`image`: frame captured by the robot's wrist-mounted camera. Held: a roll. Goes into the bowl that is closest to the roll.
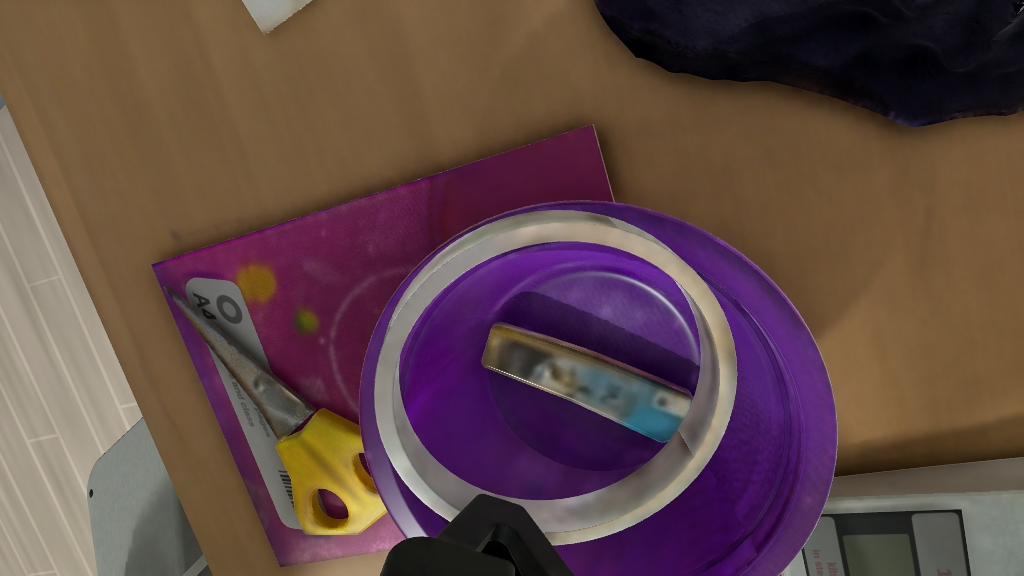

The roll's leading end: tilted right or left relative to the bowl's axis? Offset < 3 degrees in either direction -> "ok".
Left

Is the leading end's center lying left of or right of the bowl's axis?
Left

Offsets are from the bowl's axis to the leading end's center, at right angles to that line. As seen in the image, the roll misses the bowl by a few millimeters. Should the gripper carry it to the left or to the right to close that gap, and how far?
To the right, 13.3 mm

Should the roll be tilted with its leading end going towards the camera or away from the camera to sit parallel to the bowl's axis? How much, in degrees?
1 degree away

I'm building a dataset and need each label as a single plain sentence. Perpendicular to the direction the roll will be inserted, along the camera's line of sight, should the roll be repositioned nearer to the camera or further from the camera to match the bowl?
It should be repositioned further from the camera.

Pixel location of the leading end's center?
(551, 374)

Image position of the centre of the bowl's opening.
(580, 443)

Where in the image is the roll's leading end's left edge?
(381, 351)

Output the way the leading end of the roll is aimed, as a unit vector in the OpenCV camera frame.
[-0.07, -0.33, 0.94]

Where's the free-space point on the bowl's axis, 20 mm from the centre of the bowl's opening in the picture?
(575, 475)

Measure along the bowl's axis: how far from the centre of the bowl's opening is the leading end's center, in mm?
24.7 mm

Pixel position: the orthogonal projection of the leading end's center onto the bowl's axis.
(573, 484)

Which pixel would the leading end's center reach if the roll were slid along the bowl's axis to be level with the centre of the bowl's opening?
(561, 345)
